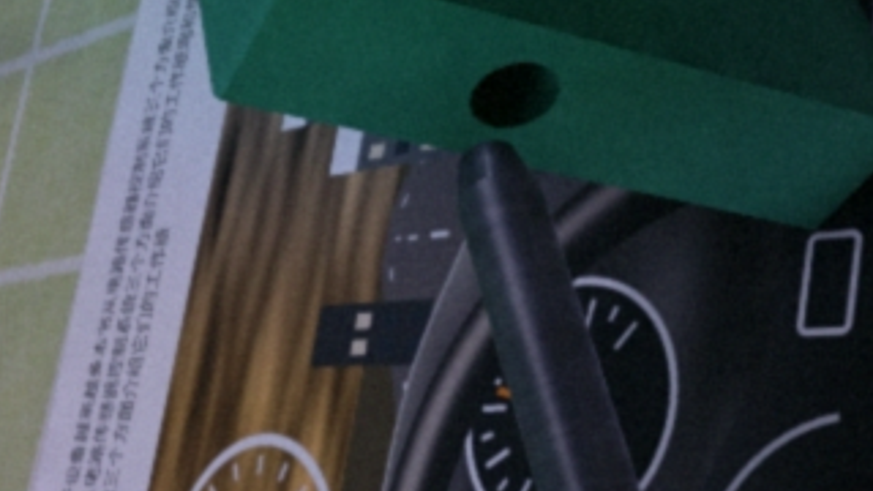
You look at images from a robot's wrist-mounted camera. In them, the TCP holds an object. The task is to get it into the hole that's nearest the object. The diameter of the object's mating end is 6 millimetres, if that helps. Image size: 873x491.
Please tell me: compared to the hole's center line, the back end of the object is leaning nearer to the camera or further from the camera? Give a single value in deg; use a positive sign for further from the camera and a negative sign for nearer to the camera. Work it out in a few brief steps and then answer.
If it were straight, the object would be seen about 50° from end-on
It's seen about 55° from end-on
Its back end leans 55 - 50 = 5° further from the camera, so its leading end points nearer to the camera
So: 5
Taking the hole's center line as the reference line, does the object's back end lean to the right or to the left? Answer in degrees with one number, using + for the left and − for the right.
-1
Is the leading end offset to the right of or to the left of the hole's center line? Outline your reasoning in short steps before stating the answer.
Leading end at (487, 158), hole at (514, 96)
Gap along the axis ≈ 7.0 mm
Pushed straight in, it lands at (466, 86)
Its miss has a component of 43.5 px to the left
Scale that way ≈ 13.86 px/mm
Offset = 43.5 / 13.86 = 3.1 mm
So: Left
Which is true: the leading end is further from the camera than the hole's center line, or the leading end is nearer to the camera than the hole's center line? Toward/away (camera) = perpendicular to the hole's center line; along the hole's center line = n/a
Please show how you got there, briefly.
Leading end at (487, 158), hole at (514, 96)
Gap along the axis ≈ 7.0 mm
Pushed straight in, it lands at (466, 86)
Its miss has a component of 23.3 px nearer to the camera
Scale that way ≈ 9.28 px/mm
Offset = 23.3 / 9.28 = 2.5 mm
So: Nearer
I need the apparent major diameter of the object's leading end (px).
70
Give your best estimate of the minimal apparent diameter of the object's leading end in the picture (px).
40
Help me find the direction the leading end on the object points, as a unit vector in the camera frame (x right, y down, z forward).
[-0.21, -0.83, 0.51]
